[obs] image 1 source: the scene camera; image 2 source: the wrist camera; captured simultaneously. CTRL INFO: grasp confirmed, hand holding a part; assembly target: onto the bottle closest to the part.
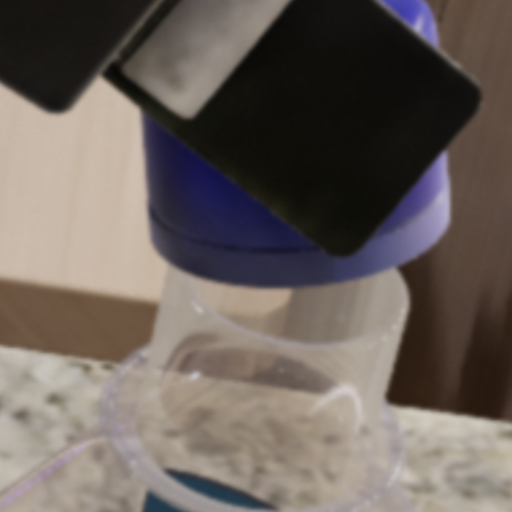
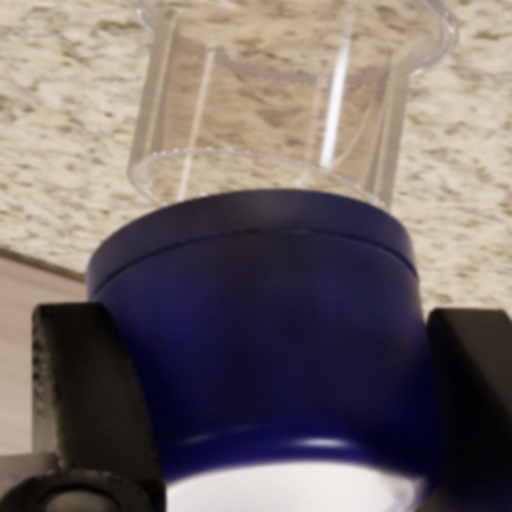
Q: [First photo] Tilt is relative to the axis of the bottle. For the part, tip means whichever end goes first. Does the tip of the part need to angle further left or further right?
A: Further left

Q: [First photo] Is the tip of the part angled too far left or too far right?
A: Too far right

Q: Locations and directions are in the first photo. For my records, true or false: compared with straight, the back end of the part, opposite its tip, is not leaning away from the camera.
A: False
